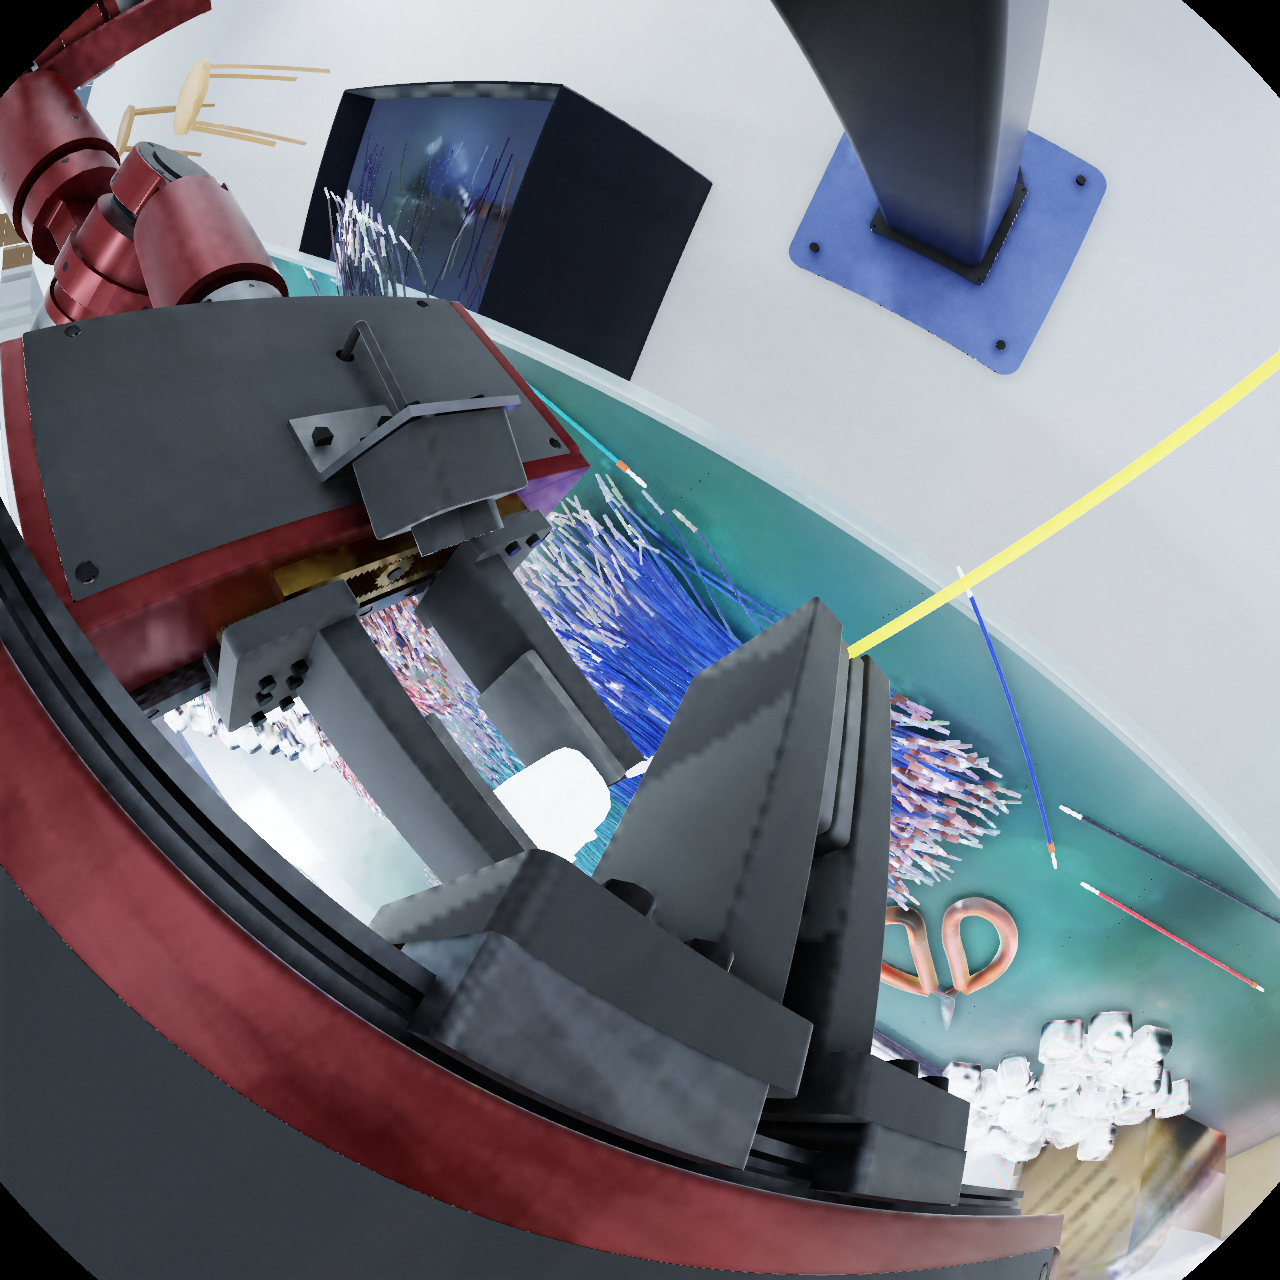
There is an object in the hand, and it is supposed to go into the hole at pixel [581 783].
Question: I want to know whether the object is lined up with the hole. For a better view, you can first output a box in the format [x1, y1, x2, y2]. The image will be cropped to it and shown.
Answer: [550, 730, 650, 830]
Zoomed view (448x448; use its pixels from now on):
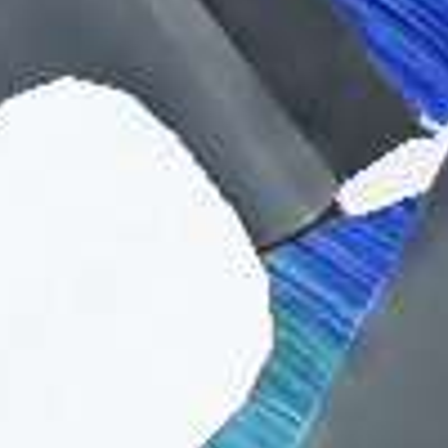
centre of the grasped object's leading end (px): (351,199)
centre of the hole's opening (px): (142,241)
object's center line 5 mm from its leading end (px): (417,165)
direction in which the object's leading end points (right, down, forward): [-0.62, 0.47, 0.63]
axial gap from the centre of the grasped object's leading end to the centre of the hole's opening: 12.7 mm
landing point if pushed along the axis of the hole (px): (195,275)

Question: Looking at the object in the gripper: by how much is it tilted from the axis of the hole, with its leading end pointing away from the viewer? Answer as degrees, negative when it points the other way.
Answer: 1

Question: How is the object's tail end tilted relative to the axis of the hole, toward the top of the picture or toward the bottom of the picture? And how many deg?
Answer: 1° up

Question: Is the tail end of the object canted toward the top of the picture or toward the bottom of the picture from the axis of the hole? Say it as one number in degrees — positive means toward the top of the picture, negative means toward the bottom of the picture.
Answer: 1

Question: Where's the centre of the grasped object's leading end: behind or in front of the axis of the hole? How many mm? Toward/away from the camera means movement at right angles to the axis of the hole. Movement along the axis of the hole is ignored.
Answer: 2.1 mm behind

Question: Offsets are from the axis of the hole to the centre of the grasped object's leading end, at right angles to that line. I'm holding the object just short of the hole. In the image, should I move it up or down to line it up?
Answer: up

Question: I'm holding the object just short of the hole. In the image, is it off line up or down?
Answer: down
